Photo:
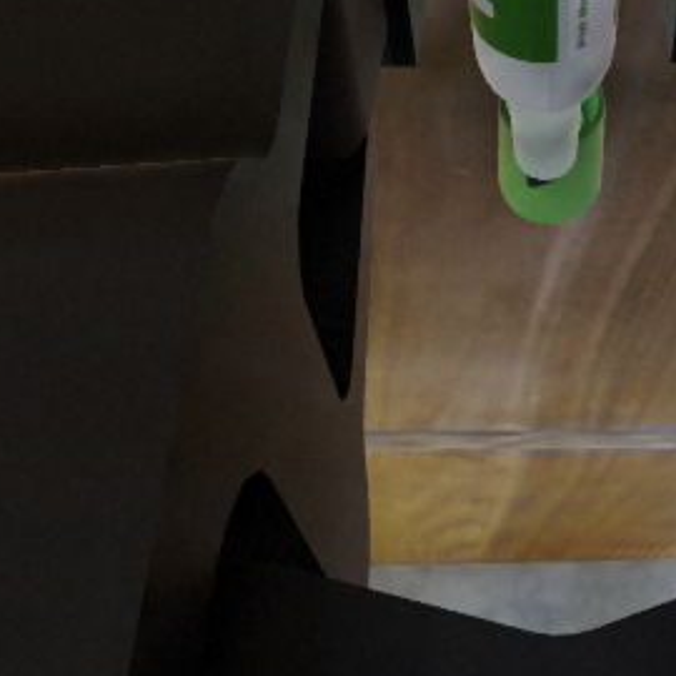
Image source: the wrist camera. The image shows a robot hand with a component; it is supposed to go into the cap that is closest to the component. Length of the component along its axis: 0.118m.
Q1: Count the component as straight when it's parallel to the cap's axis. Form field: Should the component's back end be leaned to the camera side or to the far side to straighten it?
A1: The back end should be leaned 4° to the camera side.

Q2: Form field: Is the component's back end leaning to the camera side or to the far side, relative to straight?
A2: The back end leans 4° to the far side.

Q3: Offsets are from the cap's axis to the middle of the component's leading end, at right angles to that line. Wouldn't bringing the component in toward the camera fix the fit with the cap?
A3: No

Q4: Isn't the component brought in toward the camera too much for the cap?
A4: Yes

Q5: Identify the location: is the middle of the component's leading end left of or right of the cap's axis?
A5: left

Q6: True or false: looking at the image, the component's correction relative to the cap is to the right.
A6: True
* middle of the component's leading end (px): [539, 183]
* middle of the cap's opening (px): [552, 100]
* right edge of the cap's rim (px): [598, 100]
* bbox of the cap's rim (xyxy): [507, 62, 597, 140]
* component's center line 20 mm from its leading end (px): [537, 95]
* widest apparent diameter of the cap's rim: 91 px
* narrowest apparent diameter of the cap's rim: 77 px
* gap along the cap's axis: 2.0 mm
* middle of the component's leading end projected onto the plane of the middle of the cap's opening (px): [539, 190]
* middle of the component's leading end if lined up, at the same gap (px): [552, 92]
